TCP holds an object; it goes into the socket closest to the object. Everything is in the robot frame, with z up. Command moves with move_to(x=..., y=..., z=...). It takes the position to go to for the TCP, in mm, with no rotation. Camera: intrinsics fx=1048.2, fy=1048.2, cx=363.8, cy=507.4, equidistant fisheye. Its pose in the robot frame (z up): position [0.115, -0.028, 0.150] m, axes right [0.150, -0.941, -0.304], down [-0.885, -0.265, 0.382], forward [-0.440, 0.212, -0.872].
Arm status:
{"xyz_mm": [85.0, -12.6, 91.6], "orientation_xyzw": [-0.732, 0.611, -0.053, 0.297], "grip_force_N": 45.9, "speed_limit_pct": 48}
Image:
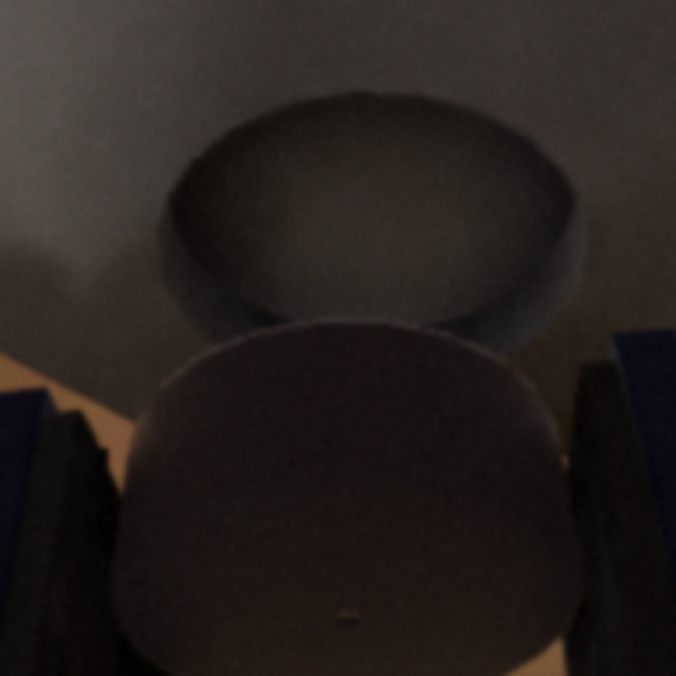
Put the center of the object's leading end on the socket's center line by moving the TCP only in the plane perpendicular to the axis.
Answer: move_to(x=85.1, y=-14.4, z=90.9)

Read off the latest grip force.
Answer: 45.9 N
